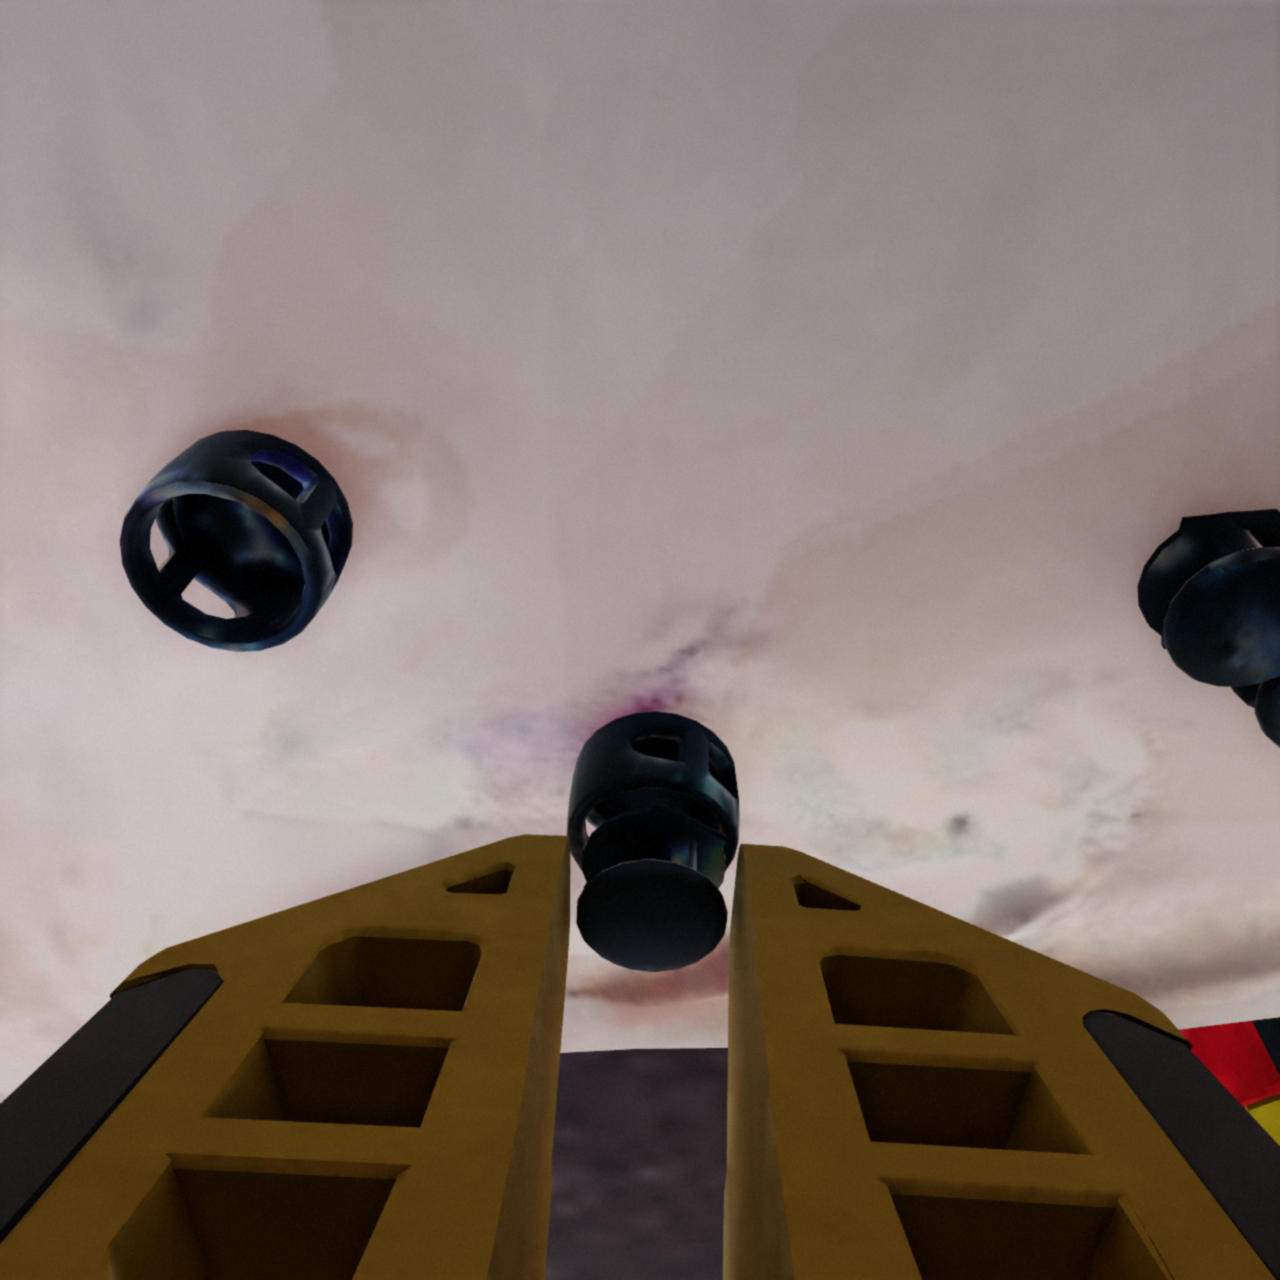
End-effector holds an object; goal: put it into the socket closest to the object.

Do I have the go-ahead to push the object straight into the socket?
Yes. It's lined up and straight, so slide it straight in.
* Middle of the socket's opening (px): (652, 843)
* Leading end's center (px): (653, 859)
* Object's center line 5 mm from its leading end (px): (652, 901)
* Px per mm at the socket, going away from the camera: 7.7
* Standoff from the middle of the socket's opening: 2 mm
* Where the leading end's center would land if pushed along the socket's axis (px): (654, 843)
